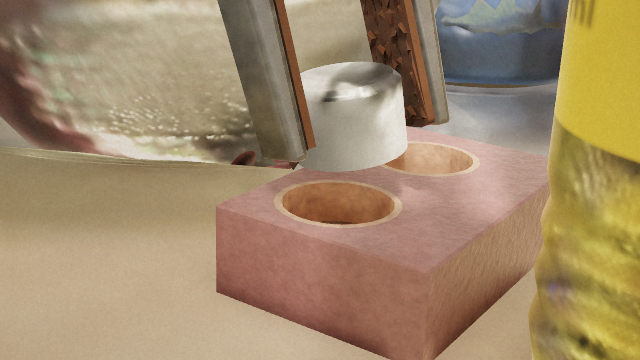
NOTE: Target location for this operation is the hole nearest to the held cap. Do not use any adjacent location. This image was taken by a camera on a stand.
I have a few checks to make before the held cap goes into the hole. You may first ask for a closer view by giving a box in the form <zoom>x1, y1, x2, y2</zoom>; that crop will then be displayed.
<zoom>220, 0, 500, 280</zoom>
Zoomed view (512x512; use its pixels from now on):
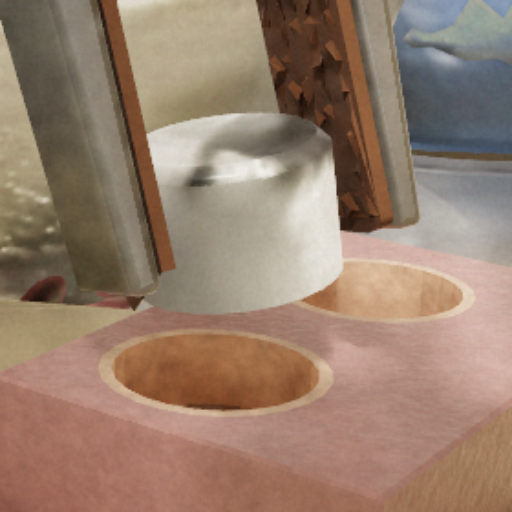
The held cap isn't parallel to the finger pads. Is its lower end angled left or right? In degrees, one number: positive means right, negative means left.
0
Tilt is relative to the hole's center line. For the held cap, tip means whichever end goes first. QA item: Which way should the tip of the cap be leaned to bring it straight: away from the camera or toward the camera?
The tip should be leaned 3° toward the camera.
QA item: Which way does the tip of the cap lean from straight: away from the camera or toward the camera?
The tip leans 3° away from the camera.
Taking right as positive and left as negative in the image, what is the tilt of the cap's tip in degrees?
9°
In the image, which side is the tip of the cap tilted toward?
Right
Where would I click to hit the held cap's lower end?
(238, 273)
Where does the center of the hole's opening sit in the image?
(215, 369)
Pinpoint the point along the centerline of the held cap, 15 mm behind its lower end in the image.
(226, 173)
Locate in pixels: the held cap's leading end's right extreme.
(343, 262)
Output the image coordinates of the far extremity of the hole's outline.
(218, 333)
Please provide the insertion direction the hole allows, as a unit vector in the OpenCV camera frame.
[-0.04, 0.94, 0.34]
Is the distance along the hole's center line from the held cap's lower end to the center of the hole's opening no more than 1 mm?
no
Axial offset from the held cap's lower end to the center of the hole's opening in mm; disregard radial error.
15.8 mm
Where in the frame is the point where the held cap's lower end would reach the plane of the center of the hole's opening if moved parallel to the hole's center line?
(233, 376)
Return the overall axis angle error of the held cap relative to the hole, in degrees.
9
